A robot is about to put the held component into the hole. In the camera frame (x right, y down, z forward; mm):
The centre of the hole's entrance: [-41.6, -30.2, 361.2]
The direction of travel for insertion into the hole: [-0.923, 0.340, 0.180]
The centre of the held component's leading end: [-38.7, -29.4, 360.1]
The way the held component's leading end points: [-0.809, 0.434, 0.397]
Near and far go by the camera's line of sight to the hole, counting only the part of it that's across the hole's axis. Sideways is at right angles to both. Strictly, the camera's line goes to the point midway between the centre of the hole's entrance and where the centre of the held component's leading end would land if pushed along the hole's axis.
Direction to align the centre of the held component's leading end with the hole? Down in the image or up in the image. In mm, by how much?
1.7 mm up

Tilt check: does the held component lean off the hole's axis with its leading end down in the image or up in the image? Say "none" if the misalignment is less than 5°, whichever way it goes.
down

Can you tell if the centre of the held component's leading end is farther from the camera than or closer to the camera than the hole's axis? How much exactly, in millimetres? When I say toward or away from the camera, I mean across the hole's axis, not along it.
0.8 mm closer

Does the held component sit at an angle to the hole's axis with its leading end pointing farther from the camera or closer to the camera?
farther
